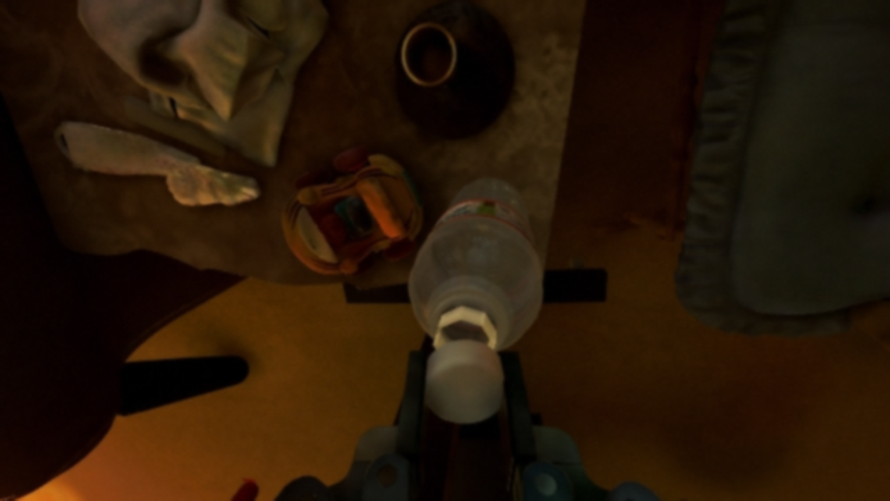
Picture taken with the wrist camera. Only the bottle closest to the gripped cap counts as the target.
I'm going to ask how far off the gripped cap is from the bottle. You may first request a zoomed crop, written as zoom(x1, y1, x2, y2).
zoom(380, 290, 520, 430)
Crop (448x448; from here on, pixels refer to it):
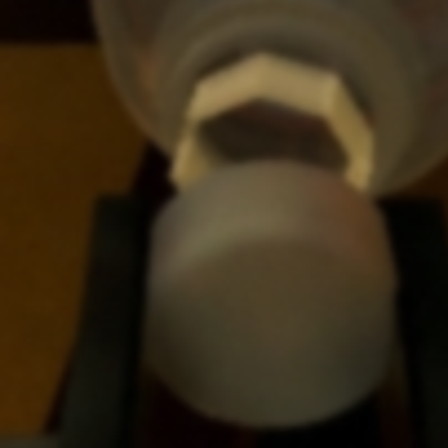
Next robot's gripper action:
Tilt the gripped cap's tail end 8 deg to the left, pivoting on its leading end. Shift the gripped cap 1.9 mm to the left and 8.5 mm toward the viewer. Then guide it straight on.
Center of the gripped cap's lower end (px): x=269, y=263
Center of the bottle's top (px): x=268, y=173
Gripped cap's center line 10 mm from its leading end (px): x=272, y=330
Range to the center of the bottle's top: 13.2 cm
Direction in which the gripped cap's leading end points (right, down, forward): [0.02, -0.37, 0.93]
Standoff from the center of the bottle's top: 4.6 mm
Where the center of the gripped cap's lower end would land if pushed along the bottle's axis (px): x=274, y=237
